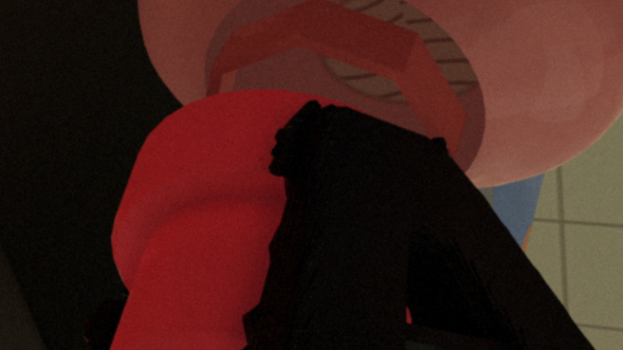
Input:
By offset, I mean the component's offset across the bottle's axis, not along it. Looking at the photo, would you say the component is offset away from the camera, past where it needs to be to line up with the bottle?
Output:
Yes

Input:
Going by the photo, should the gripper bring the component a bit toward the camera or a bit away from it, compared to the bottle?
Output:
A bit toward the camera, 5 mm.

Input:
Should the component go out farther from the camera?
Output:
No

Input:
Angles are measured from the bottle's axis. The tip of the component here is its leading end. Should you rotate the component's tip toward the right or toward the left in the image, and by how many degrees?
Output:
Toward the right, 8°

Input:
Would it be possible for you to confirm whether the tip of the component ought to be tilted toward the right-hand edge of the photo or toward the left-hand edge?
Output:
It ought to be tilted toward the right-hand edge.

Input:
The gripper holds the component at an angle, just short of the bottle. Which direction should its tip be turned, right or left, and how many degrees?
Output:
Right, 8 degrees

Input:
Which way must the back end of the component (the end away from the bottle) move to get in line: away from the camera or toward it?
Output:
Toward it
